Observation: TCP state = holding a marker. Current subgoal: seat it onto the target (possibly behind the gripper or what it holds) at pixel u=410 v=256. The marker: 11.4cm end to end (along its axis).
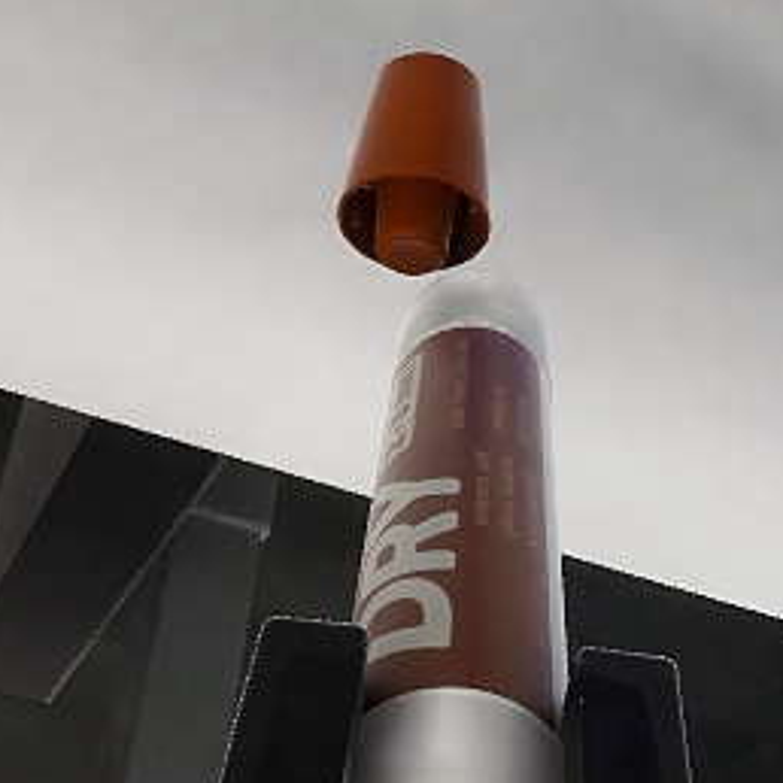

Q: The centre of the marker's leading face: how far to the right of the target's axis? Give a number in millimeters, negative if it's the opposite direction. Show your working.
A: Leading end at [474, 338], target at [410, 256]
Gap along the axis ≈ 10.4 mm
Pushed straight on, it lands at [479, 271]
Its miss has a component of 70.1 px right
Scale that way ≈ 8.15 px/mm
Offset = 70.1 / 8.15 = 8.6 mm
So: +8.6

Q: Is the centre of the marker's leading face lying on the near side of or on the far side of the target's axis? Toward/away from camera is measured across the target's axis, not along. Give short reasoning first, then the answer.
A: Leading end at [474, 338], target at [410, 256]
Gap along the axis ≈ 10.4 mm
Pushed straight on, it lands at [479, 271]
Its miss has a component of 7.4 px to the far side
Scale that way ≈ 5.12 px/mm
Offset = 7.4 / 5.12 = 1.4 mm
So: far side

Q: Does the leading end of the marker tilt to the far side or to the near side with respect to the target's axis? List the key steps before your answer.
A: If it were straight, the marker would be seen about 54° from end-on
It's seen about 23° from end-on
Its rear end leans 54 - 23 = 31° to the near side, so its leading end points to the far side
So: far side
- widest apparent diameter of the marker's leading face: 148 px
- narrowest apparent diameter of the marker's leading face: 135 px
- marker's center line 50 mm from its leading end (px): [462, 556]
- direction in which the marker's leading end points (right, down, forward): [-0.03, -0.43, 0.90]
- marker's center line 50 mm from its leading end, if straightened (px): [444, 737]
